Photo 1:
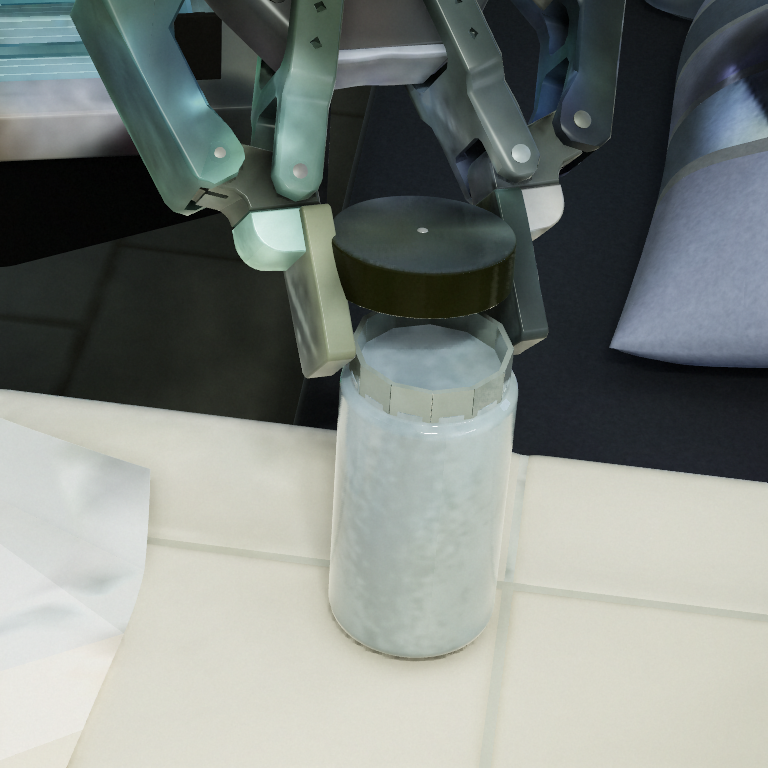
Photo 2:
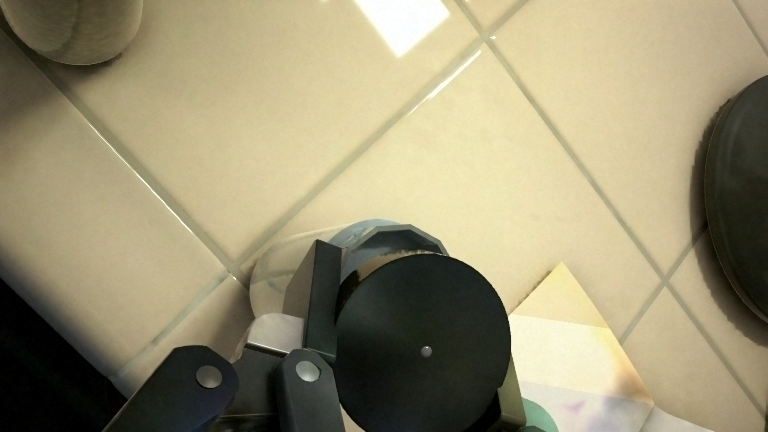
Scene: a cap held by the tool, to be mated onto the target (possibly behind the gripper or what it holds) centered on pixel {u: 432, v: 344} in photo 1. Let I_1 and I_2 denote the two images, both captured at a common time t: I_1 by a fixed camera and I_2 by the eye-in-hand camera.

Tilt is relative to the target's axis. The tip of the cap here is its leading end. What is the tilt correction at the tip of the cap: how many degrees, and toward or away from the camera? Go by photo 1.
10° away from the camera
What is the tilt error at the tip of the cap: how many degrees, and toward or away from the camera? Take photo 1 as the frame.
10° toward the camera
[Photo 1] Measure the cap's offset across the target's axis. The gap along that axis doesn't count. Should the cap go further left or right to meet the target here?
right
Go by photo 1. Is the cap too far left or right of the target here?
left
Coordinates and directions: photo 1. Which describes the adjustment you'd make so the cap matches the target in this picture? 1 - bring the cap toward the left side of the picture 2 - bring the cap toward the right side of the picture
2
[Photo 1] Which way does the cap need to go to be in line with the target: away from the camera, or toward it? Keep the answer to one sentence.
It needs to go toward the camera.
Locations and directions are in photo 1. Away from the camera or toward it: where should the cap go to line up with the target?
Toward it
